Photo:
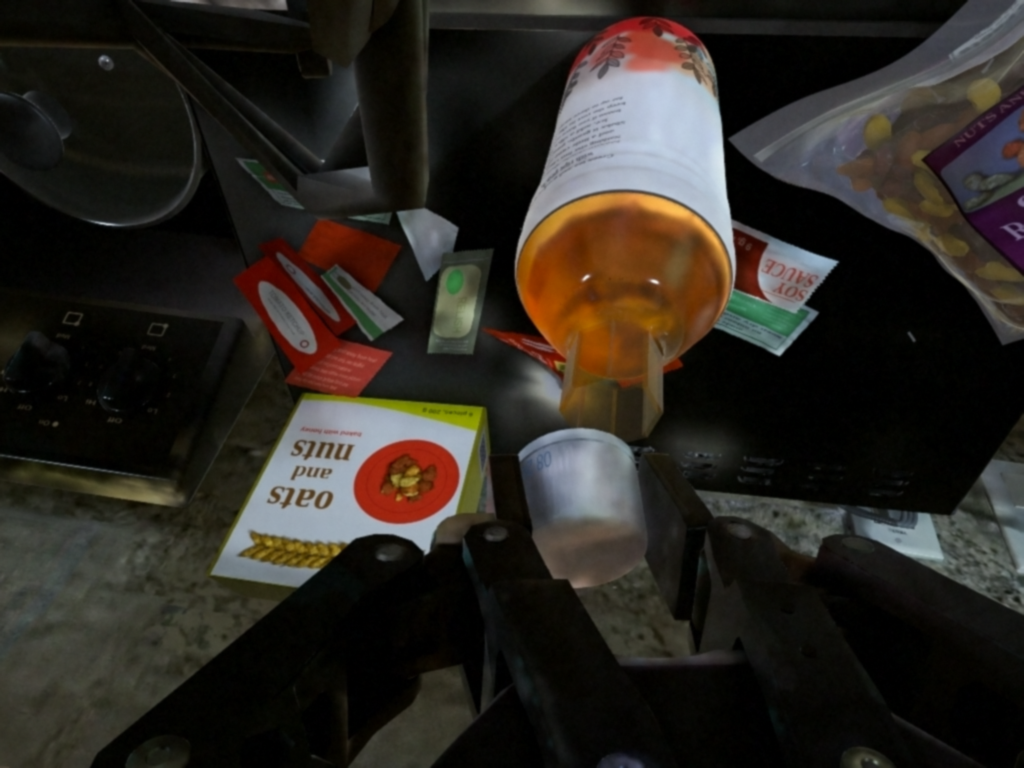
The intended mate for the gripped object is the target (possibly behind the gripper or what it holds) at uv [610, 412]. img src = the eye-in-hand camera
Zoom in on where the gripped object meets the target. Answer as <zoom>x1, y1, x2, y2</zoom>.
<zoom>450, 330, 750, 630</zoom>
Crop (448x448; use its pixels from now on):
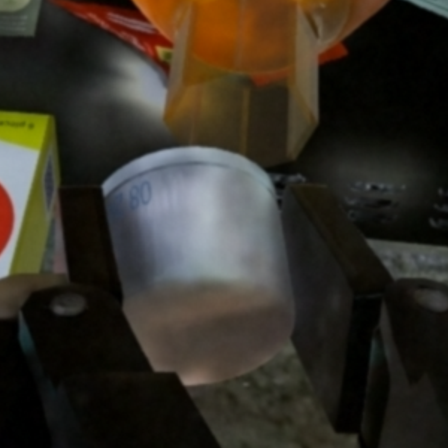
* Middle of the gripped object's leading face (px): (184, 210)
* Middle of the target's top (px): (239, 122)
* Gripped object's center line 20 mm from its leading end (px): (195, 311)
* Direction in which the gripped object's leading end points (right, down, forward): [-0.03, -0.68, 0.74]
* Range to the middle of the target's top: 17.7 cm
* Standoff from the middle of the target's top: 12 mm
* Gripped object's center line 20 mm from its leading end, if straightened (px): (174, 312)
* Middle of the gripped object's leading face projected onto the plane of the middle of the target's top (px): (189, 156)

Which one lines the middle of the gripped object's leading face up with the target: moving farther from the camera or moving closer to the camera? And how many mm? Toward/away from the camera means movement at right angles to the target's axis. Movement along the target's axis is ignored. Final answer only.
Closer, 9 mm

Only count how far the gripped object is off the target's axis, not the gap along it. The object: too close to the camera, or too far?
Too far

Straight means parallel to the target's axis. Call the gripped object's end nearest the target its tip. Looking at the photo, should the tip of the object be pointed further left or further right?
It should be pointed further right.

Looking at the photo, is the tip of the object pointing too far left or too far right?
It's pointing too far left.

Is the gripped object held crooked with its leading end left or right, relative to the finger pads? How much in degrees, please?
Right, 1.1°
